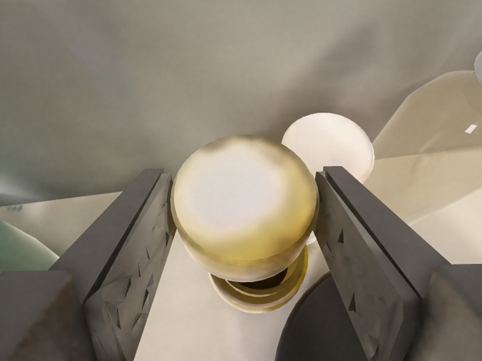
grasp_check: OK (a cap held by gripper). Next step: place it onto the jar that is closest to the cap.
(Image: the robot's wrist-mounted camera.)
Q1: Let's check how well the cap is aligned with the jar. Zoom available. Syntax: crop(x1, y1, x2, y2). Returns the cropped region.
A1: crop(170, 160, 370, 360)
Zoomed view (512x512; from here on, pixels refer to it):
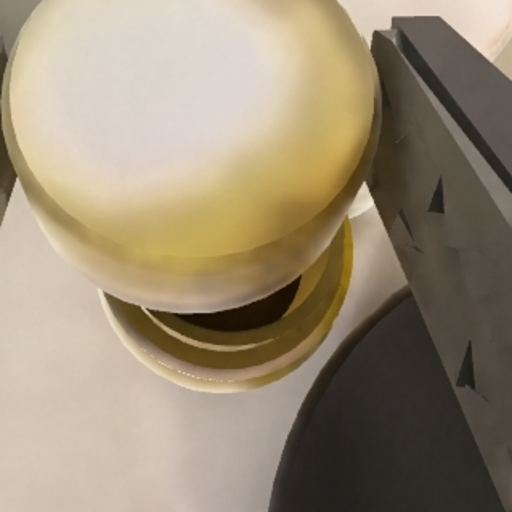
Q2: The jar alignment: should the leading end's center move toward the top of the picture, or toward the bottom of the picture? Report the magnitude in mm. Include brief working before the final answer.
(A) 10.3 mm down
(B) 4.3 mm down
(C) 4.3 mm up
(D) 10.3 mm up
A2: Leading end at x=189, y=146, jar at x=228, y=221
Gap along the axis ≈ 14.5 mm
Pushed straight on, it lands at x=189, y=184
Its miss has a component of 37.0 px toward the top of the picture
Scale that way ≈ 8.7 px/mm
Offset = 37.0 / 8.7 = 4.3 mm
=> B
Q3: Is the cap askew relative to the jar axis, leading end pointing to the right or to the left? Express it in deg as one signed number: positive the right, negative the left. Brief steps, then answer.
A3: Leading end at x=189, y=146
10 mm back along its center line: x=190, y=100
If it were straight, that would be at x=188, y=111
The difference has a component of 2.1 px to the right
At about 11.69 px/mm, that's 2.1 / 11.69 = 0.2 mm
Its top leans asin(0.2 / 10) = 1° that way, so its leading end points to the left
=> -1
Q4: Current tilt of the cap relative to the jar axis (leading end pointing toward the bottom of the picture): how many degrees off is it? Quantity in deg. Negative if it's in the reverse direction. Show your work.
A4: Leading end at x=189, y=146
10 mm back along its center line: x=190, y=100
If it were straight, that would be at x=188, y=111
The difference has a component of 11.4 px toward the top of the picture
At about 10.98 px/mm, that's 11.4 / 10.98 = 1.0 mm
Its top leans asin(1.0 / 10) = 6° that way, so its leading end points toward the bottom of the picture
=> 6
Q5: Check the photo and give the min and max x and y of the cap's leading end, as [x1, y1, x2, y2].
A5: [24, 11, 352, 316]
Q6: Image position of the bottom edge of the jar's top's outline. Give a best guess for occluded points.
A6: x=231, y=347
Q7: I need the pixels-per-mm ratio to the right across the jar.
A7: 8.9
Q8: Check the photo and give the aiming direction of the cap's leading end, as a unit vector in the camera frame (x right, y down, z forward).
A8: [-0.01, 0.51, 0.86]
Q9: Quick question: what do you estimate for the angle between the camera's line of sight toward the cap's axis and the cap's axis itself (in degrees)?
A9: 23°
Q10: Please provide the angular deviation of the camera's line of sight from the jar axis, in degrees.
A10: 12°
